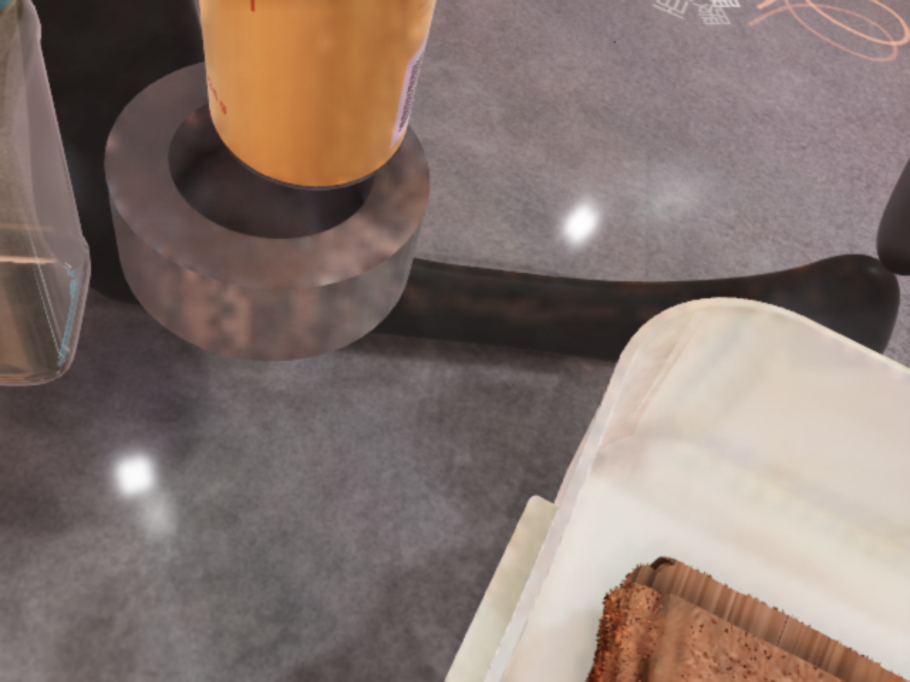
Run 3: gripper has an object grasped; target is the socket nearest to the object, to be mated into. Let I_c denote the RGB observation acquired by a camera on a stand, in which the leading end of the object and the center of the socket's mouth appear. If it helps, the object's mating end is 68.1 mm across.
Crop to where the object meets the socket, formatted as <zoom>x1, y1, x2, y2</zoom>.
<zoom>40, 0, 510, 470</zoom>
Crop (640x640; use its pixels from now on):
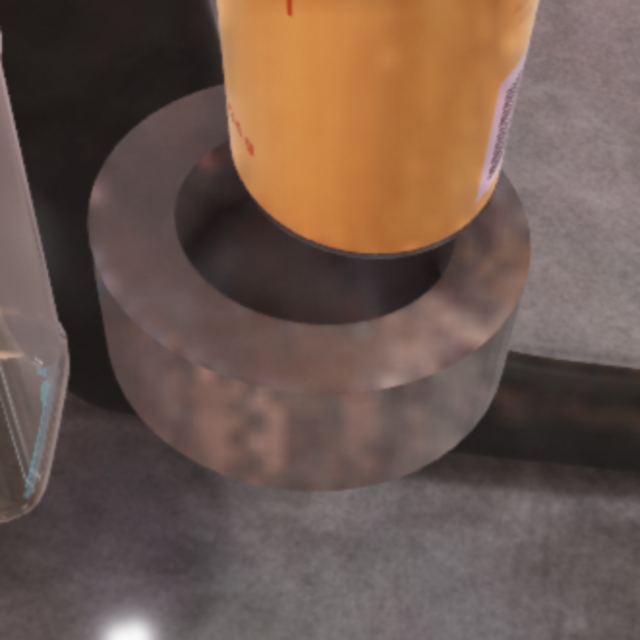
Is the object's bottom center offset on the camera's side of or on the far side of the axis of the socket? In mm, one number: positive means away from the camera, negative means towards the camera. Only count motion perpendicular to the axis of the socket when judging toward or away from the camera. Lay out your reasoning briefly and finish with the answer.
Bottom at [368, 147], socket at [318, 218]
Gap along the axis ≈ 17.3 mm
Pushed straight in, it lands at [363, 197]
Its miss has a component of 26.4 px away from the camera
Scale that way ≈ 2.72 px/mm
Offset = 26.4 / 2.72 = 9.7 mm
=> 9.7
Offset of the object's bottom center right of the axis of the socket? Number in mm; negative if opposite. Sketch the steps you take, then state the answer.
Bottom at [368, 147], socket at [318, 218]
Gap along the axis ≈ 17.3 mm
Pushed straight in, it lands at [363, 197]
Its miss has a component of 43.7 px right
Scale that way ≈ 3.88 px/mm
Offset = 43.7 / 3.88 = 11.3 mm
=> 11.3
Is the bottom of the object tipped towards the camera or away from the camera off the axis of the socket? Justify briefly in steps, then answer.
Bottom at [368, 147]
30 mm back along its center line: [373, 64]
If it were straight, that would be at [377, 49]
The difference has a component of 13.9 px towards the camera
At about 2.77 px/mm, that's 13.9 / 2.77 = 5.0 mm
Its top leans asin(5.0 / 30) = 10° that way, so its bottom points away from the camera
=> away
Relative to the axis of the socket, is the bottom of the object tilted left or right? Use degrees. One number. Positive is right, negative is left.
1
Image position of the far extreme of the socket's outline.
[326, 125]
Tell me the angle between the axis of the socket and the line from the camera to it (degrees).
45
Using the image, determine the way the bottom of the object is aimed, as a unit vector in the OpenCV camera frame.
[-0.19, 0.40, 0.90]
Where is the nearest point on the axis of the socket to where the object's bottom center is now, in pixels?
[321, 168]
